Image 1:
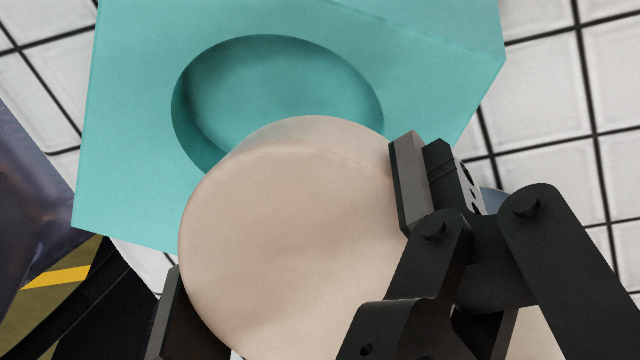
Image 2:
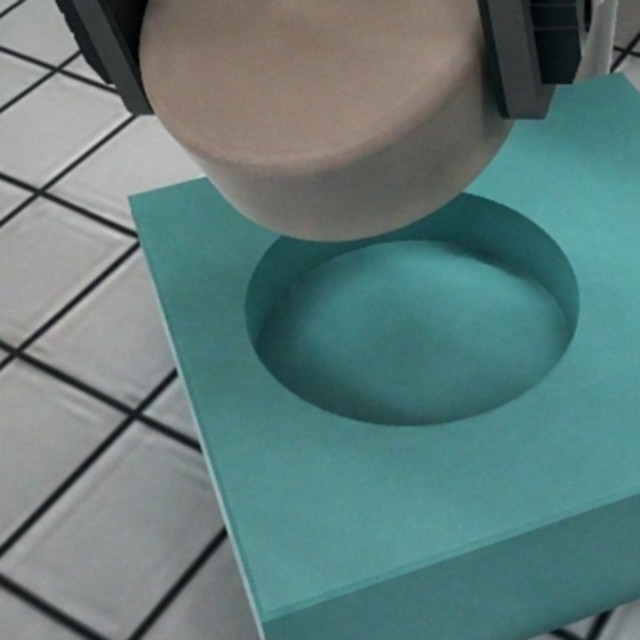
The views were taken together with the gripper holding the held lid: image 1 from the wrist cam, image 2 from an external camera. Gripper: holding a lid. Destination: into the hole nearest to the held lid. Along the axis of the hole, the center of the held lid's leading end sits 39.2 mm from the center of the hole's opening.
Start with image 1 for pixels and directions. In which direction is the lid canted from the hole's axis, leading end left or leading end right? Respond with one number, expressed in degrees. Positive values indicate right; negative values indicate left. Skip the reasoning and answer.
9
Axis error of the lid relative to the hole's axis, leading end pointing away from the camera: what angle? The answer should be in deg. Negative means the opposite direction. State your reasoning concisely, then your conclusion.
If it were straight, the lid would be seen about 47° from end-on
It's seen about 25° from end-on
Its tail end leans 47 - 25 = 22° towards the camera, so its leading end points away from the camera
=> 22
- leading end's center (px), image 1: (319, 227)
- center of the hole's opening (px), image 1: (277, 127)
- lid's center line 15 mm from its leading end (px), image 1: (308, 249)
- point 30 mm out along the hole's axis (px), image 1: (262, 193)
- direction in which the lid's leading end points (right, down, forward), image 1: [0.19, -0.32, 0.93]
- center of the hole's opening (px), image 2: (411, 294)
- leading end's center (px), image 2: (358, 88)
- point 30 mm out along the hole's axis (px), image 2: (406, 178)
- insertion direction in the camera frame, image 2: [0.03, 0.68, 0.73]
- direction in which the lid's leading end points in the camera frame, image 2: [0.28, 0.37, 0.88]
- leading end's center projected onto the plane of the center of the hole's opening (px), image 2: (370, 245)
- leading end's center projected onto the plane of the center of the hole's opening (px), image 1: (331, 137)
